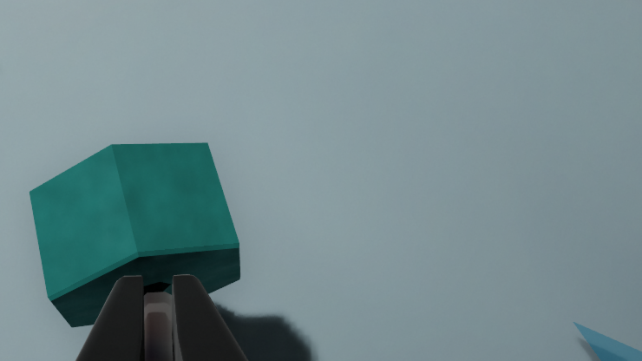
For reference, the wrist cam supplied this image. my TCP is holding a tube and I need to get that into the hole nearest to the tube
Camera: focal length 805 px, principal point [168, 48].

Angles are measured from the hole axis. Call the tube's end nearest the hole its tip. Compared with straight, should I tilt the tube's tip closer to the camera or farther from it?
Closer to the camera.
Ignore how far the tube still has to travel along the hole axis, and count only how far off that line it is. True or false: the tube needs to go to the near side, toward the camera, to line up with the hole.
False
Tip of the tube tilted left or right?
Right
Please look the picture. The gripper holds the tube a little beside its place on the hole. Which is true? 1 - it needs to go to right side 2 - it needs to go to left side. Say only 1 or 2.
2
